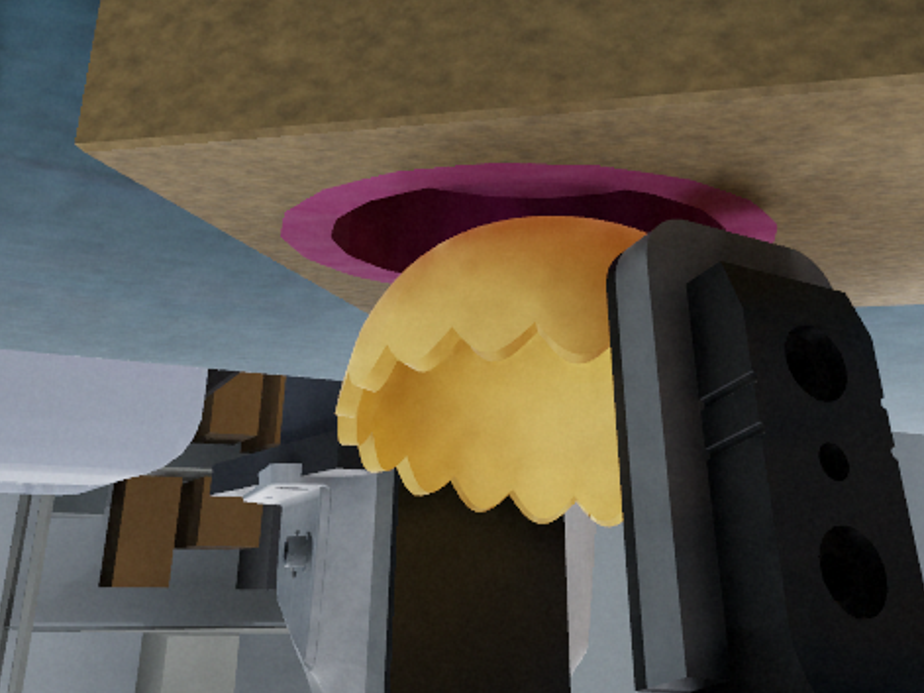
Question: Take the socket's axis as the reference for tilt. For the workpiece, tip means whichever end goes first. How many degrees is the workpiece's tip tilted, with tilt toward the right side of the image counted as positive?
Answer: 4°
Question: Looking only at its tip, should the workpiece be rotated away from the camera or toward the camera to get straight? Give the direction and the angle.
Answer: Toward the camera, 15°
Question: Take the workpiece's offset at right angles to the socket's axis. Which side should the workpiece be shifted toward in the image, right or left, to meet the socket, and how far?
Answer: Left, 5 mm
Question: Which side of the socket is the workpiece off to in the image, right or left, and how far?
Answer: Right, 5 mm
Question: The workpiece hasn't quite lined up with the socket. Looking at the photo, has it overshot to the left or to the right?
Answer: It has overshot to the right.
